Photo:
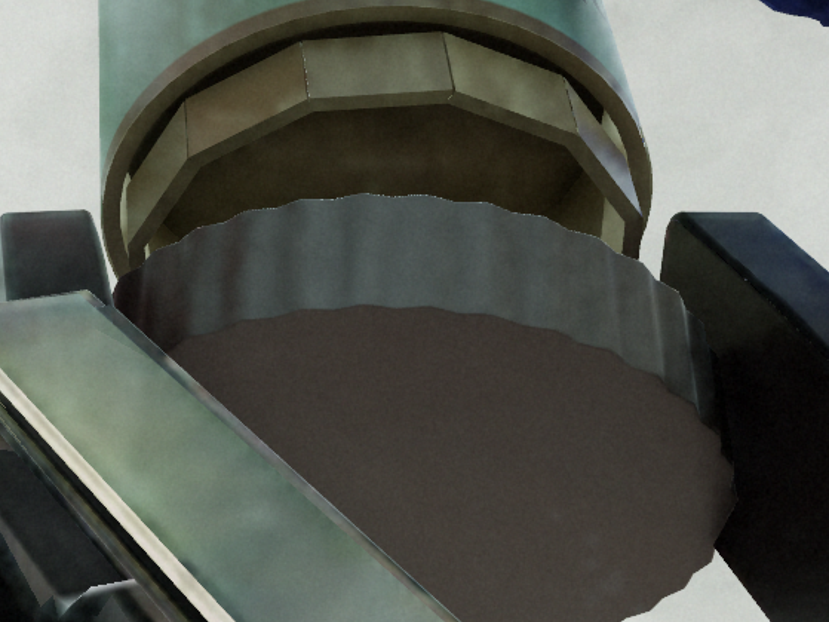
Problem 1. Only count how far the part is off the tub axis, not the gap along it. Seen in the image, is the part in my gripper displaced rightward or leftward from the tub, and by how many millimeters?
Leftward, 1 mm
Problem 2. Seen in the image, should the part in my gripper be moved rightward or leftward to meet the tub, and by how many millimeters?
Rightward, 1 mm
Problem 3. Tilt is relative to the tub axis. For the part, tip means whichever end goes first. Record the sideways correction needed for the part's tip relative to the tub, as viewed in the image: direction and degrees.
Left, 6°
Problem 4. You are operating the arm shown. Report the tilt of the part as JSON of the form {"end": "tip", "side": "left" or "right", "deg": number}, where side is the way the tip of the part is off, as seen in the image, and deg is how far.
{"end": "tip", "side": "right", "deg": 6}
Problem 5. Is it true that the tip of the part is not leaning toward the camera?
No
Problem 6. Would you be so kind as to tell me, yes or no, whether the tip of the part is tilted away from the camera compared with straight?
No
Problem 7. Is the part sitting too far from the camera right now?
No
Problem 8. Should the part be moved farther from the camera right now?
Yes
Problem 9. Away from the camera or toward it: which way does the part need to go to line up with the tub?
away
